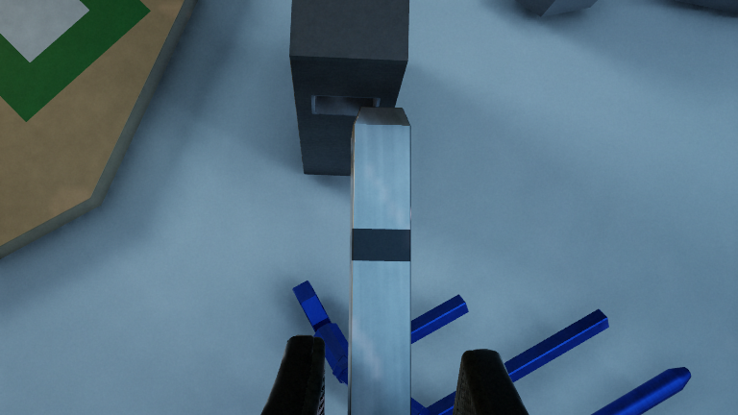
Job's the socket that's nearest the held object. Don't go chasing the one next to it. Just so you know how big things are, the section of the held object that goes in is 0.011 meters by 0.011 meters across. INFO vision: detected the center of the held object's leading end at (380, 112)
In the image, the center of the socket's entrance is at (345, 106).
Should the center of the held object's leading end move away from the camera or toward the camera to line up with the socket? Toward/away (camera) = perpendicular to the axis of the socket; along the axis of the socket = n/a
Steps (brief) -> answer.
Leading end at (380, 112), socket at (345, 106)
Gap along the axis ≈ 3.7 mm
Pushed straight in, it lands at (380, 94)
Its miss has a component of 12.7 px toward the camera
Scale that way ≈ 1.46 px/mm
Offset = 12.7 / 1.46 = 8.7 mm
So: Away
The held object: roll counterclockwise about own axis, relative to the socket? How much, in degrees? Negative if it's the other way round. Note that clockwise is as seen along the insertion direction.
-1
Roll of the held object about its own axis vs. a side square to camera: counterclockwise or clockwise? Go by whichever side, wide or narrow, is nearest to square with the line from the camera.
Clockwise
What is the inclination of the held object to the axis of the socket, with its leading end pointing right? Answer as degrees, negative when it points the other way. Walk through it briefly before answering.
Leading end at (380, 112)
50 mm back along its center line: (378, 371)
If it were straight, that would be at (373, 371)
The difference has a component of 5.1 px right
At about 5.36 px/mm, that's 5.1 / 5.36 = 1.0 mm
Its rear end leans asin(1.0 / 50) = 1° that way, so its leading end points left
So: -1
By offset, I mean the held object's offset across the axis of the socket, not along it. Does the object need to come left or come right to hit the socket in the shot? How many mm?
Left, 7.2 mm
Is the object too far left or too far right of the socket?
right
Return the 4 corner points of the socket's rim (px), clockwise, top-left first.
(313, 95), (377, 98), (374, 116), (314, 113)
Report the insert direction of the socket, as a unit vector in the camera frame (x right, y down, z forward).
[0.03, -0.98, 0.17]
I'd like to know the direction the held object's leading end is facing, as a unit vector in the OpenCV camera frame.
[0.01, -0.98, 0.18]
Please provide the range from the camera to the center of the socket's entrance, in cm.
17.6 cm
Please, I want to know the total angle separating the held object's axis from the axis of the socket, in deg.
1 degree
